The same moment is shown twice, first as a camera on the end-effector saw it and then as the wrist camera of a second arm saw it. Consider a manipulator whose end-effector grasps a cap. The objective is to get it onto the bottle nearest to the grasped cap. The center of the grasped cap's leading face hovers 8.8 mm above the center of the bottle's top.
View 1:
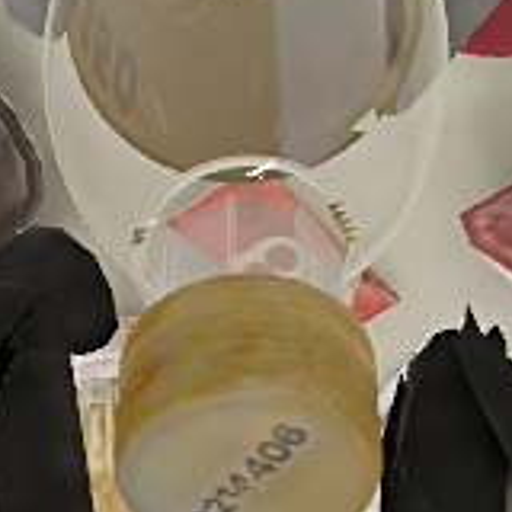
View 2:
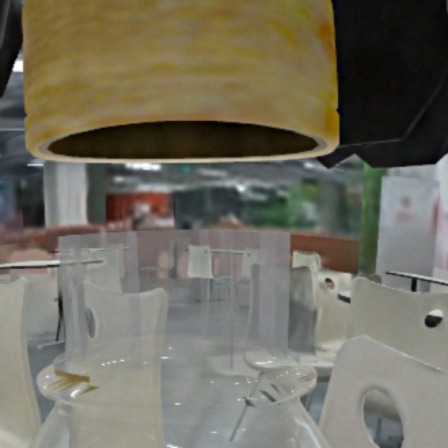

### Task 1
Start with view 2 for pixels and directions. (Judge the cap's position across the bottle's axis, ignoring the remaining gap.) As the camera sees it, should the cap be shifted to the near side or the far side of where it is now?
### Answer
the far side
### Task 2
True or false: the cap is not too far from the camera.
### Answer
True
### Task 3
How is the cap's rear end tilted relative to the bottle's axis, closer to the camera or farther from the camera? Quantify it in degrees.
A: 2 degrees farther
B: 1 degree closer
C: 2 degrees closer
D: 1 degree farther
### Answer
A
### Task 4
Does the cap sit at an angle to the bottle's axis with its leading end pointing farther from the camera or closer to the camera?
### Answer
Closer
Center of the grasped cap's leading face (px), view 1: (246, 370)
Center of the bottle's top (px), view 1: (249, 341)
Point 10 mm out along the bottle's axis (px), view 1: (249, 399)
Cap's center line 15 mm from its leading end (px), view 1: (247, 470)
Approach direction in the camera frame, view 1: [0.03, -0.78, 0.62]
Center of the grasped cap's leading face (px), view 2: (182, 145)
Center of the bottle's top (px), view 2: (172, 228)
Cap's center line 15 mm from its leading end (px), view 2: (177, 12)
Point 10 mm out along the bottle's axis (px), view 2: (170, 138)
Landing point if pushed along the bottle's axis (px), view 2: (184, 228)
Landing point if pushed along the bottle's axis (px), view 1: (246, 320)
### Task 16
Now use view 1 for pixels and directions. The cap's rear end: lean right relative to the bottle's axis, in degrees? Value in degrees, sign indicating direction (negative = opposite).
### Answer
0
